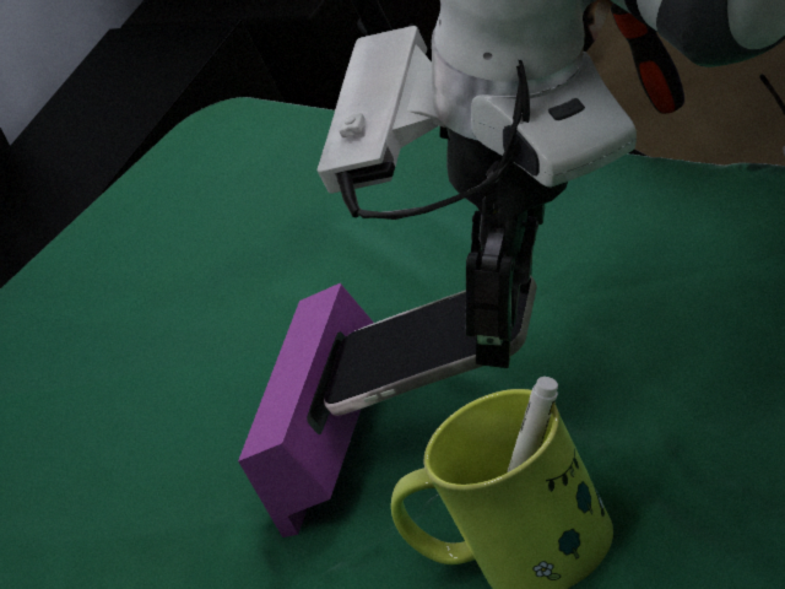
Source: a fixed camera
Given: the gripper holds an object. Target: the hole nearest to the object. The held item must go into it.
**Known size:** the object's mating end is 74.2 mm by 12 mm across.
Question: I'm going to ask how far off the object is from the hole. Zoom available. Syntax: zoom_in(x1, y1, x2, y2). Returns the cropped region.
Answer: zoom_in(280, 209, 660, 589)
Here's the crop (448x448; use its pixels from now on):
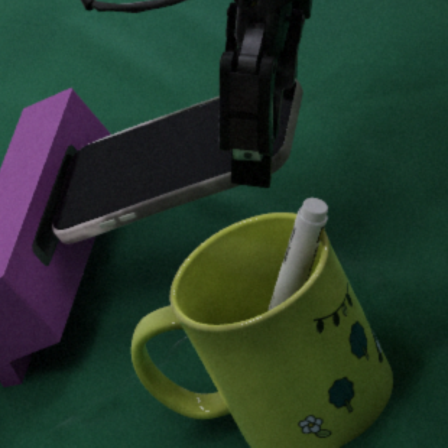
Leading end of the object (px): (64, 198)
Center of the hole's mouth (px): (59, 205)
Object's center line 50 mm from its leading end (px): (139, 173)
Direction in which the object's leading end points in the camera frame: [-0.83, 0.30, 0.47]
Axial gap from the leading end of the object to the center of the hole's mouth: 3.0 mm
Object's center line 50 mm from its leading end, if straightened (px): (135, 169)
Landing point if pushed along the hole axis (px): (60, 200)
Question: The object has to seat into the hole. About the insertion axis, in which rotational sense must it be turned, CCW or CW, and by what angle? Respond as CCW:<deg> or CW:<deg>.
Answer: CW:2
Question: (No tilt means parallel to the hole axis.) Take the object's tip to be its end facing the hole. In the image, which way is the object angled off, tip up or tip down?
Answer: Tip up
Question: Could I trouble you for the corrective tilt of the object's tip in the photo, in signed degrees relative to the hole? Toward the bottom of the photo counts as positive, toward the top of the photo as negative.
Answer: +3°
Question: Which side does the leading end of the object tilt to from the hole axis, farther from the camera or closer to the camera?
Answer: Closer
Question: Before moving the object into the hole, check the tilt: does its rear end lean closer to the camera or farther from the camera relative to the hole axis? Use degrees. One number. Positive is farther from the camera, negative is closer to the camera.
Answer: 4
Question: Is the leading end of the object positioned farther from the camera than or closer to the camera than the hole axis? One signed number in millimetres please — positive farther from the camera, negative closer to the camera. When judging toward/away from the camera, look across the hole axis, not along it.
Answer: 2.4
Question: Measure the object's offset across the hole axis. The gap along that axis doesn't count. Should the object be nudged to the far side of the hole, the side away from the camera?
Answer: No
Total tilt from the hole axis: 5°
